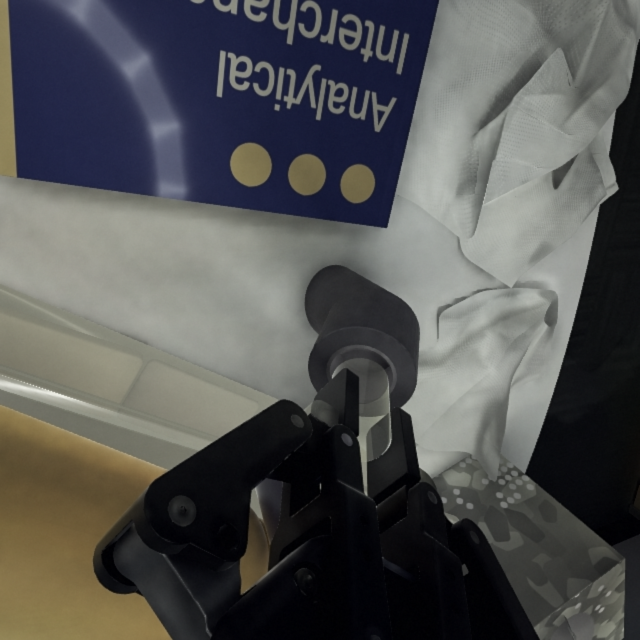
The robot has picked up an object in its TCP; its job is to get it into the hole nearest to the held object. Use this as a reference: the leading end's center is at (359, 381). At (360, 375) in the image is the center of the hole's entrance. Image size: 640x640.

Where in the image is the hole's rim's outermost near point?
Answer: (367, 349)

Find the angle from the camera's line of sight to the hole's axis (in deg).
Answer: 37 deg

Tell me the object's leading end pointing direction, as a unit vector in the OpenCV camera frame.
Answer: [0.09, -0.47, 0.88]

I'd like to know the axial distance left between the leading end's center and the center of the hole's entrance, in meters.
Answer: 0.0048 m

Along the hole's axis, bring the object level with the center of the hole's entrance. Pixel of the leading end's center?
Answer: (361, 375)

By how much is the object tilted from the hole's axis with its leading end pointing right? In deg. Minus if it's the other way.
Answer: -8

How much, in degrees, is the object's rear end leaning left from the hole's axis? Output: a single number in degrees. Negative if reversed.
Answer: -8
